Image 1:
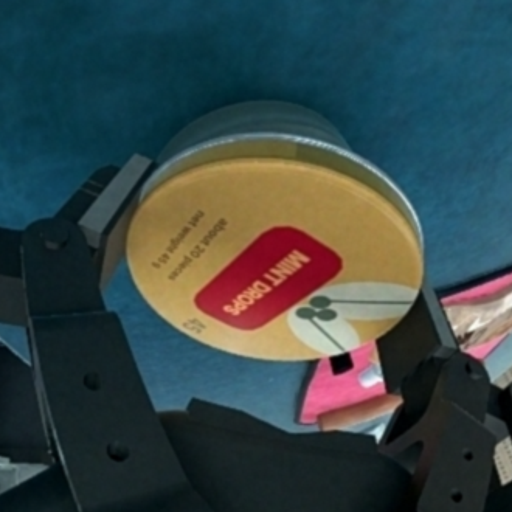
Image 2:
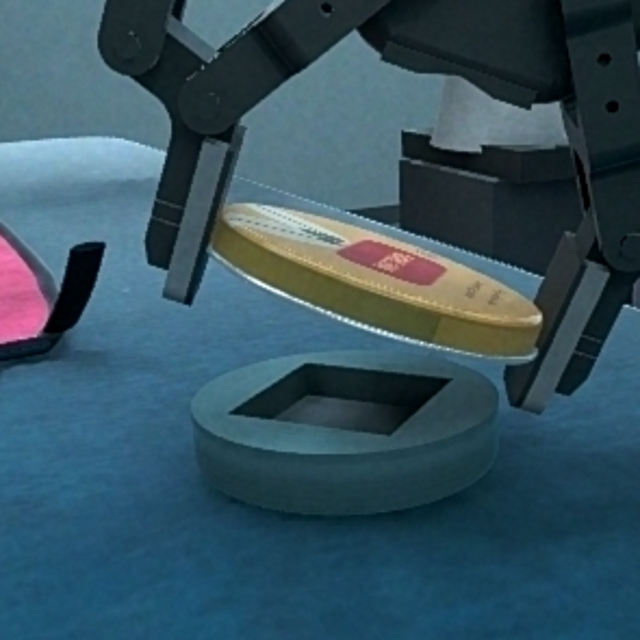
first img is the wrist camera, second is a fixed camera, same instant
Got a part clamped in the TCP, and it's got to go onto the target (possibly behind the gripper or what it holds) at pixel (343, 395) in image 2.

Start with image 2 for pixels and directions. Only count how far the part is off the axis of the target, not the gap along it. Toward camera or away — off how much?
9 mm toward the camera.

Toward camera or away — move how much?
9 mm away from the camera.

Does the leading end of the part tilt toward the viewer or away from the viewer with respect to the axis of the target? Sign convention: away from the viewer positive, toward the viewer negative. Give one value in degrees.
-3

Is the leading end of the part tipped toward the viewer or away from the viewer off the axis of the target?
Toward

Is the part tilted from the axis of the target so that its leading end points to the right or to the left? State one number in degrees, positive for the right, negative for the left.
-20

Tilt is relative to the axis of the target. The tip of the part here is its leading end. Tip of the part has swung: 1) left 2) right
1

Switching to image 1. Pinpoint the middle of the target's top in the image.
[261, 219]

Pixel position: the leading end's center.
[273, 263]

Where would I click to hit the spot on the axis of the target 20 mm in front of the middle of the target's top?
[276, 266]

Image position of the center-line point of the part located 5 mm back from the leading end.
[271, 278]

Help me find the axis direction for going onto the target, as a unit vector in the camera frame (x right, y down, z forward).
[-0.26, -0.68, 0.69]

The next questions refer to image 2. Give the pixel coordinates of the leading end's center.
[370, 296]

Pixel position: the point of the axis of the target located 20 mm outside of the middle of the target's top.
[340, 315]

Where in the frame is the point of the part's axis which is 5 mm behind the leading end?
[378, 275]

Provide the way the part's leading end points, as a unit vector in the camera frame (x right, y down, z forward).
[-0.31, 0.91, 0.29]

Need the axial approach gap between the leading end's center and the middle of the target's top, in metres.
0.027 m

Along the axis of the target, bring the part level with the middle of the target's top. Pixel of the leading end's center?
[373, 407]

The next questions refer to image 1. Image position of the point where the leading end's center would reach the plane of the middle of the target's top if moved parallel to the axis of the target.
[252, 195]

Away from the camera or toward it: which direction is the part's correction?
Away from the camera.
